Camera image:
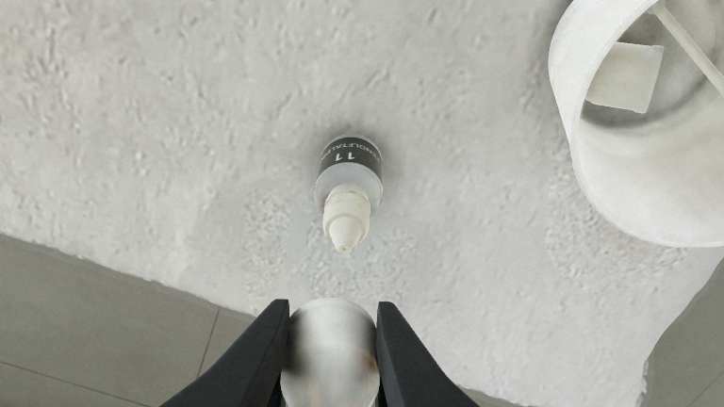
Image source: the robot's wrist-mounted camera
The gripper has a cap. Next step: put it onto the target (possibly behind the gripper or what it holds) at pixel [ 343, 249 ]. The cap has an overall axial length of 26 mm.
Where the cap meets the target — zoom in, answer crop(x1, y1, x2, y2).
crop(200, 137, 470, 407)
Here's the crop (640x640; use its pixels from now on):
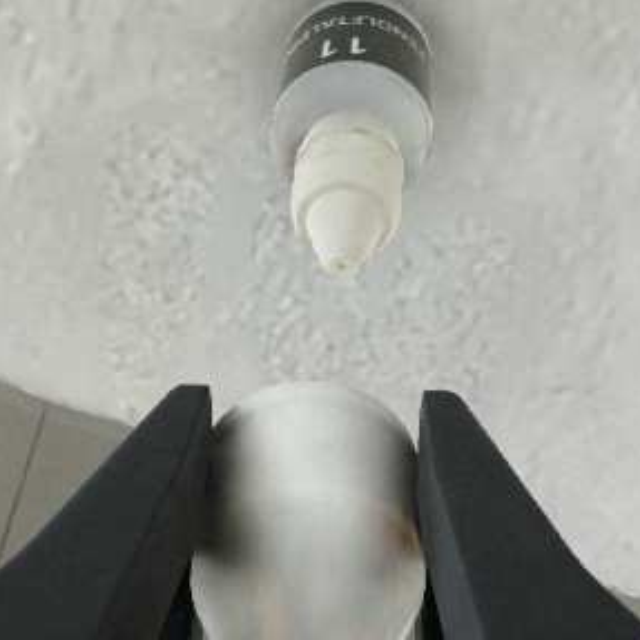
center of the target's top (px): (340, 266)
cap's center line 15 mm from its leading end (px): (308, 589)
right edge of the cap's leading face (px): (416, 479)
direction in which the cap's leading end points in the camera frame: [-0.05, -0.40, 0.91]
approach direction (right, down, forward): [0.05, -0.49, 0.87]

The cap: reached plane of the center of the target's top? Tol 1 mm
no
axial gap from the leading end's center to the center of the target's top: 35.5 mm
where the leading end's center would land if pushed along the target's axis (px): (341, 249)

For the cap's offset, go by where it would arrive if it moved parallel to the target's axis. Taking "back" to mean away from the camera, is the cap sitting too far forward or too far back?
too far forward

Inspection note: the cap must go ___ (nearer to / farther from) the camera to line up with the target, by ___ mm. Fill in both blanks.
Farther from, 2.4 mm

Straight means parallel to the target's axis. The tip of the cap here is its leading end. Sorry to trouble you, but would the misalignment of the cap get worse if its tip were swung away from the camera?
Yes

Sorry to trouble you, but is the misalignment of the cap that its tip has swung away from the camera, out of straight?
Yes
